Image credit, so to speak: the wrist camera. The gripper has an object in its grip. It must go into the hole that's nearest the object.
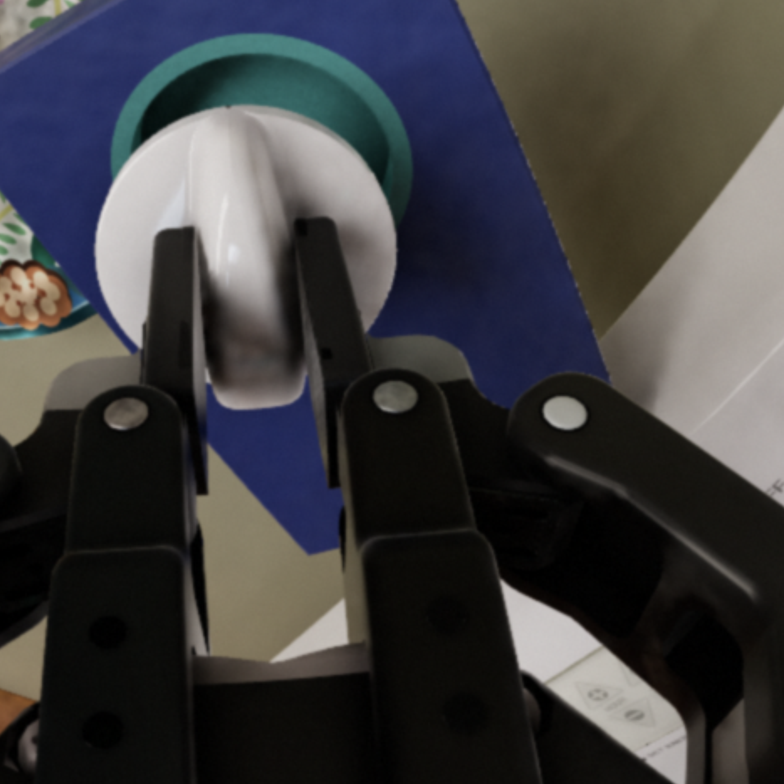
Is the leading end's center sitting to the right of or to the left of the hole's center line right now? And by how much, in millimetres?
left, 0.5 mm
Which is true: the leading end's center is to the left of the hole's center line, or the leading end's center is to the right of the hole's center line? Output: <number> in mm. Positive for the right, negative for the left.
-0.5
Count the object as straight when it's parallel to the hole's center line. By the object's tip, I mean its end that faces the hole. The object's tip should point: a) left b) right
b
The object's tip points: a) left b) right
a
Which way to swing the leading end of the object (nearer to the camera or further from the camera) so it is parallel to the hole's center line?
nearer
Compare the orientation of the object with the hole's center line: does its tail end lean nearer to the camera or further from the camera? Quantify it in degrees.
nearer, 12°
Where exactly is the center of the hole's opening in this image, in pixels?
(259, 176)
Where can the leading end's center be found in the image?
(245, 247)
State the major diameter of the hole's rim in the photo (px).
263 px
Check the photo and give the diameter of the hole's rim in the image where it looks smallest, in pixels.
226 px
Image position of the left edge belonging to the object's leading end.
(100, 229)
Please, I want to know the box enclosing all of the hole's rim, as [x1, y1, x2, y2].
[130, 53, 391, 281]
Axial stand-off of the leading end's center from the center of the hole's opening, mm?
23.6 mm
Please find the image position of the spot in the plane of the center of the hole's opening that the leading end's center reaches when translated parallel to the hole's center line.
(257, 177)
